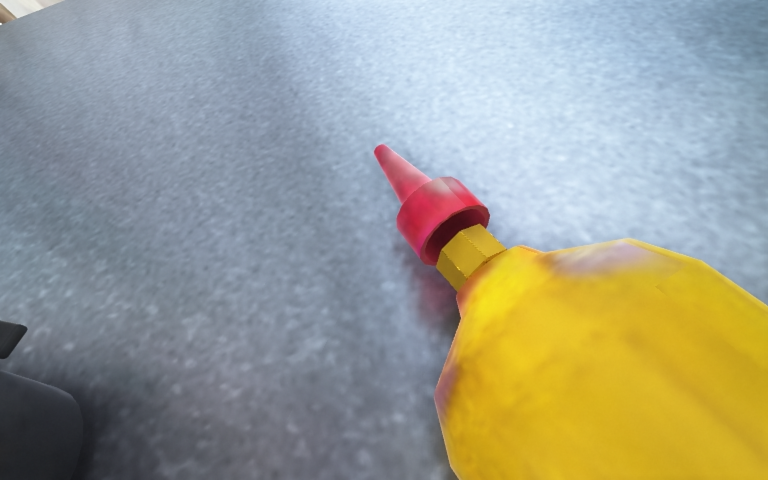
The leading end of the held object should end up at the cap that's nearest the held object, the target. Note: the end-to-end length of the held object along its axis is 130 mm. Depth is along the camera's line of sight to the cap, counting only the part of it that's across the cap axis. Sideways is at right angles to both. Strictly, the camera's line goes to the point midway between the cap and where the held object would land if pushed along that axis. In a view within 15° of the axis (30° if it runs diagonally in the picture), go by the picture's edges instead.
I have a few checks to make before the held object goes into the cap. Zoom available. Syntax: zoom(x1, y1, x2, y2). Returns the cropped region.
zoom(360, 170, 640, 450)
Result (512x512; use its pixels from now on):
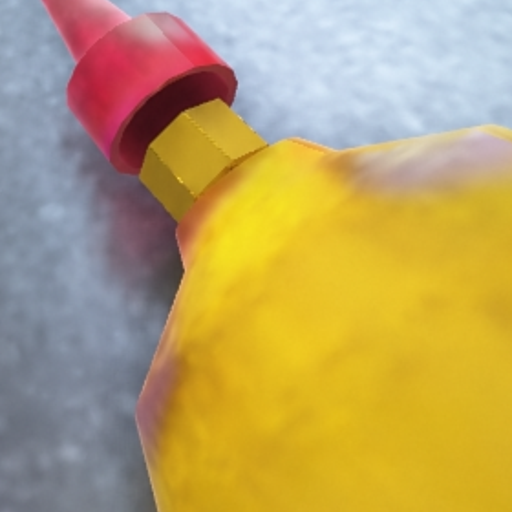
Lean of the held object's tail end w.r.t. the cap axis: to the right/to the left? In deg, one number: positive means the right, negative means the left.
4
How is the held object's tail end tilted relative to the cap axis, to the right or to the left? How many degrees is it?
4° right
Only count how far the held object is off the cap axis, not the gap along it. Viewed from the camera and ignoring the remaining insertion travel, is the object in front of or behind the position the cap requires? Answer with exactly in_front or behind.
behind
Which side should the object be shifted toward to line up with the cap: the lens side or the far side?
the lens side
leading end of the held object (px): [186, 144]
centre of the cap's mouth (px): [173, 121]
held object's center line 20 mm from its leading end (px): [297, 258]
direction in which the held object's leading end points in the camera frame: [-0.52, -0.64, 0.57]
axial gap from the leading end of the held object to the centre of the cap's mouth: 3 mm
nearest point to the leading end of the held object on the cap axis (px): [186, 136]
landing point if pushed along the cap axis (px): [174, 130]
